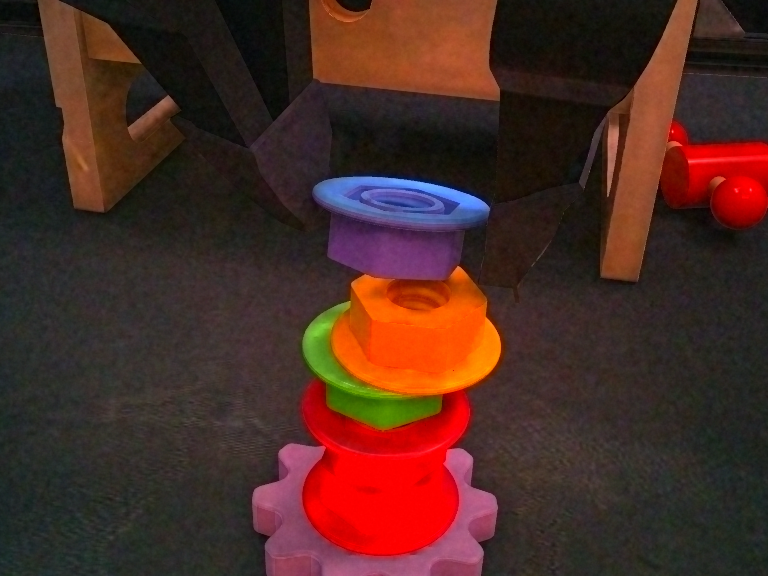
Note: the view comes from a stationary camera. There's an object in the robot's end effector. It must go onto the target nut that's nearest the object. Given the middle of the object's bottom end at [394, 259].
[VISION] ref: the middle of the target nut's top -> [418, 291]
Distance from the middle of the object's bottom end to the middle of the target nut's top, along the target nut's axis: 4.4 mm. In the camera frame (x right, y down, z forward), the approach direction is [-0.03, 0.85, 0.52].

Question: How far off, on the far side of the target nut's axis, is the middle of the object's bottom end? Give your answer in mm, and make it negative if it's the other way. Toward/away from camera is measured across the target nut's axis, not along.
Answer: 4.0
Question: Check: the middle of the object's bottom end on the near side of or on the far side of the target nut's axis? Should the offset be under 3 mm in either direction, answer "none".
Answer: Far side
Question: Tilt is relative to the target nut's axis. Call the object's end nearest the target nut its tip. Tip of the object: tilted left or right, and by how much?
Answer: Left by 4°
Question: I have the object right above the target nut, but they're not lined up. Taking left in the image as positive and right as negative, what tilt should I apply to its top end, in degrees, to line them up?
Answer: 4°
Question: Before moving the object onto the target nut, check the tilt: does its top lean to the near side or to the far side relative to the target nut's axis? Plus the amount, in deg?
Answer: 13° to the far side
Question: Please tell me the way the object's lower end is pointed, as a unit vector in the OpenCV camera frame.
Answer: [-0.12, 0.94, 0.32]
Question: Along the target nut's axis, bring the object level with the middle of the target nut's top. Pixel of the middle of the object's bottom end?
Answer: [393, 279]
